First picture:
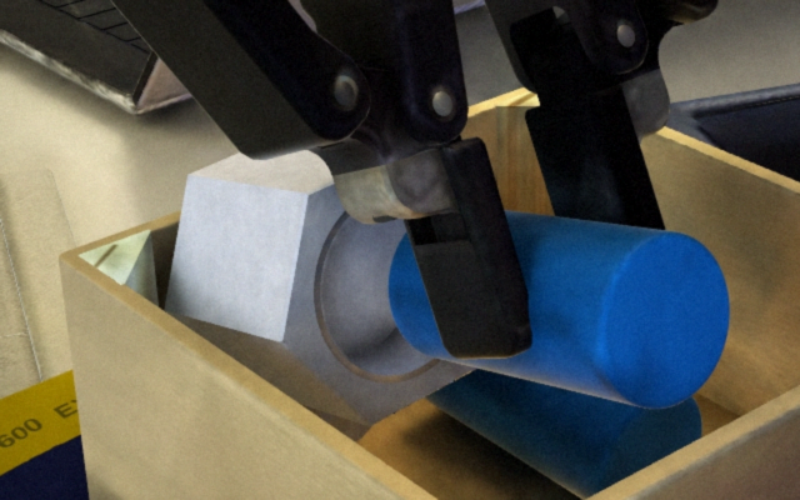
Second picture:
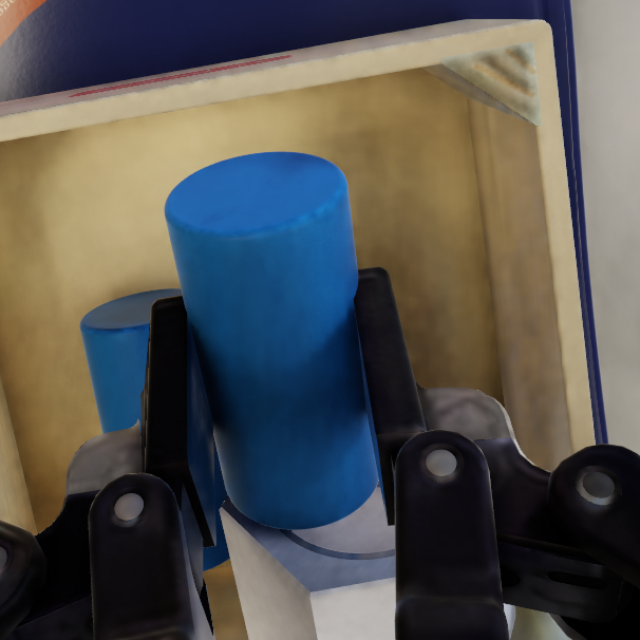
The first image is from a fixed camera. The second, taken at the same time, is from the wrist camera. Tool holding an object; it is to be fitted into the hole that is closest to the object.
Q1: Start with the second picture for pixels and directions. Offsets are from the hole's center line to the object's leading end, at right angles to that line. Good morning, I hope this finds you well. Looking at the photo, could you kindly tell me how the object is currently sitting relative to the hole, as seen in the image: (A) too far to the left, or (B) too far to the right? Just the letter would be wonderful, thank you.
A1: A
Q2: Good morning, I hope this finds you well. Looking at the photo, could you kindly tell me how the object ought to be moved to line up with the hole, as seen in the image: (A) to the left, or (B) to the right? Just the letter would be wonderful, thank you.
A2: B
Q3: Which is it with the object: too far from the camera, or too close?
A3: Too far from the camera, 3.0 mm.
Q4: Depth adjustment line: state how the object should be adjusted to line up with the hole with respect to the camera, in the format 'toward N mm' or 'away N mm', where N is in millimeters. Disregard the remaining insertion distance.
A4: toward 3.0 mm
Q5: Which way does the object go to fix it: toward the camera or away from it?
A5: Toward the camera, 3.0 mm.
